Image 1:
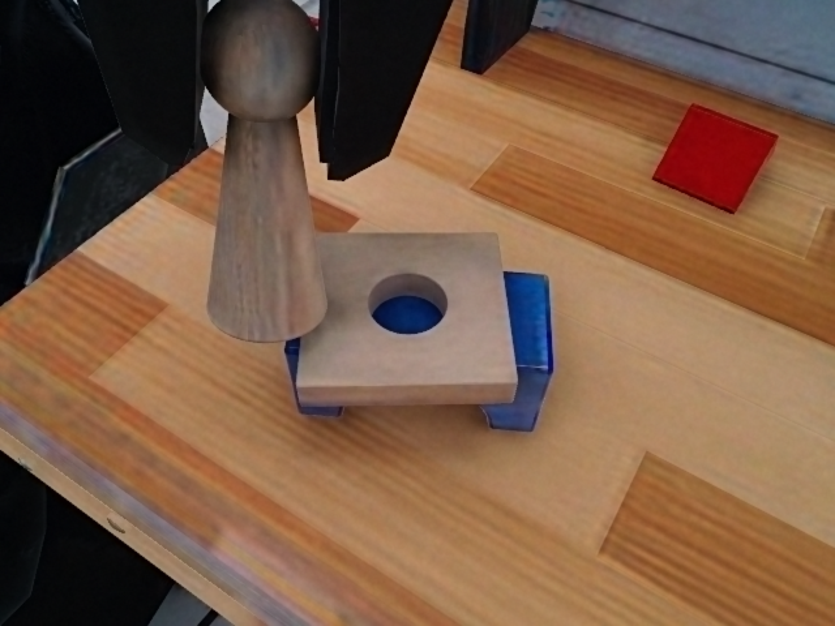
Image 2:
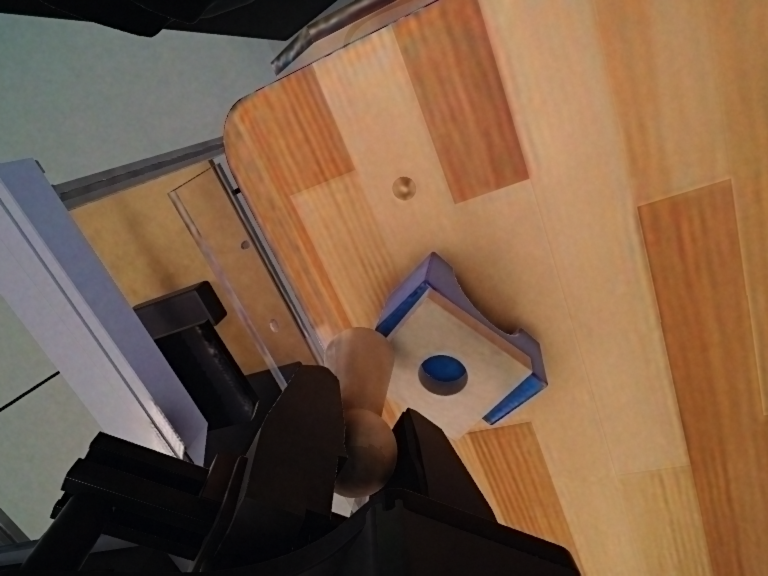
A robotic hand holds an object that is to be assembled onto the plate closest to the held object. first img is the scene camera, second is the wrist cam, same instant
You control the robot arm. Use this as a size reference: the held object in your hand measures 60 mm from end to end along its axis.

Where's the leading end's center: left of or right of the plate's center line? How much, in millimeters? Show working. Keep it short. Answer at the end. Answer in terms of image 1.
Leading end at (267, 307), plate at (406, 301)
Gap along the axis ≈ 8.0 mm
Pushed straight on, it lands at (273, 330)
Its miss has a component of 135.0 px left
Scale that way ≈ 4.64 px/mm
Offset = 135.0 / 4.64 = 29.1 mm
Answer: 29.1 mm left
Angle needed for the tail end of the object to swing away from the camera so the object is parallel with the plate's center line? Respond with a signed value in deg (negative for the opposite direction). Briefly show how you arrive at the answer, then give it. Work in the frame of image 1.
If it were straight, the object would be seen about 40° from end-on
It's seen about 53° from end-on
Its tail end leans 53 - 40 = 13° away from the camera, so its leading end points towards the camera
Answer: -13
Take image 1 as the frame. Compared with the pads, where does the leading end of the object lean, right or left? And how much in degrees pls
3° right
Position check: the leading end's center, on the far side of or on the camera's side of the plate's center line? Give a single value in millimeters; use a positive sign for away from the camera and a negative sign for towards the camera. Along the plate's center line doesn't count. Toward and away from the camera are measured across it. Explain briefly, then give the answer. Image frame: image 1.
Image 1: leading end at (267, 307), plate at (406, 301)
Image 2: leading end at (359, 358), plate at (442, 375)
Let g be the gap along the axis, d the offset away from image 1's camera, and s the offset to the right in image 1
s ≈ -29.1 mm
In image 1 it looks -1.5 mm out along the axis: 0.63 g + 0.76 d + 0.11 s = -1.5
In image 2 it looks -1.5 mm out along the axis: 0.59 g - 0.74 d + 0.33 s = -1.5
Solving: g = 8.1 mm, d = -4.5 mm
Answer: -4.5
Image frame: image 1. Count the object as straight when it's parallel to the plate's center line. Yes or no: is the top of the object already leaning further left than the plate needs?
no
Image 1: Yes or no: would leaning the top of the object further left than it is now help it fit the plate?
yes
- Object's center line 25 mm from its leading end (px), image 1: (265, 198)
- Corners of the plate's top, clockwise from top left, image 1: (310, 231), (499, 231), (519, 383), (294, 385)
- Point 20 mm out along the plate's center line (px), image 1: (406, 237)
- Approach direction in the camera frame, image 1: [-0.02, 0.62, 0.78]
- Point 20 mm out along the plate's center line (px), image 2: (437, 413)
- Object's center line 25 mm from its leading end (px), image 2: (357, 396)
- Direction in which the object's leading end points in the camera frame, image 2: [-0.03, -0.30, 0.95]
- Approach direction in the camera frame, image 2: [0.18, -0.43, 0.88]
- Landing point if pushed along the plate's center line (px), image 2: (364, 345)
